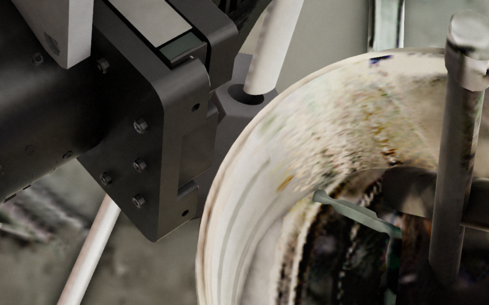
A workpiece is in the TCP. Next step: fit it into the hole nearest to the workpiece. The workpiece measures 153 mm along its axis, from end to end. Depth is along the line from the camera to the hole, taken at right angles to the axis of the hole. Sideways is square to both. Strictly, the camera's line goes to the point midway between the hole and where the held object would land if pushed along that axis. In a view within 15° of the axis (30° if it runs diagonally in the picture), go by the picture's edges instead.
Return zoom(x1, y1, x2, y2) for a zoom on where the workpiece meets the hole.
zoom(210, 0, 380, 170)
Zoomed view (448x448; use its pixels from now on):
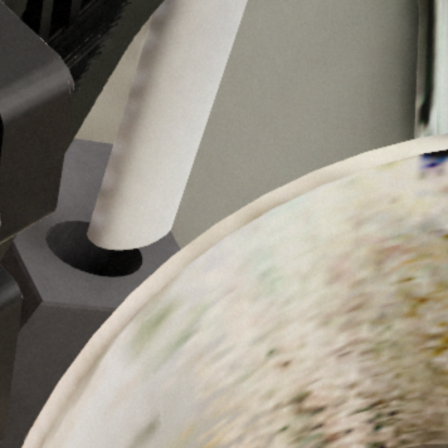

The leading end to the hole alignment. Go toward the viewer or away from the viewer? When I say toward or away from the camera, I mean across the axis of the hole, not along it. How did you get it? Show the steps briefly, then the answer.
Leading end at (128, 233), hole at (94, 248)
Gap along the axis ≈ 6.6 mm
Pushed straight in, it lands at (103, 265)
Its miss has a component of 8.1 px toward the viewer
Scale that way ≈ 3.79 px/mm
Offset = 8.1 / 3.79 = 2.1 mm
Answer: away

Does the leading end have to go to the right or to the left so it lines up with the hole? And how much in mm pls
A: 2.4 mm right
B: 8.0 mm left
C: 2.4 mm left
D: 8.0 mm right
C

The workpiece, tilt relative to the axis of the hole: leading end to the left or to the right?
right

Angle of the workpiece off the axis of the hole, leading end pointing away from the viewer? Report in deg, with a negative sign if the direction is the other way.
14

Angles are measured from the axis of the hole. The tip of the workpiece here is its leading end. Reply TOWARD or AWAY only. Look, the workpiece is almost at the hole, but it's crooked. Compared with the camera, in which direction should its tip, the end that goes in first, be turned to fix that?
TOWARD
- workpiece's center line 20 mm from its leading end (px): (161, 130)
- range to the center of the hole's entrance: 35.8 cm
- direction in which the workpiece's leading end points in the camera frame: [-0.21, 0.64, 0.74]
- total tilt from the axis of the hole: 20°
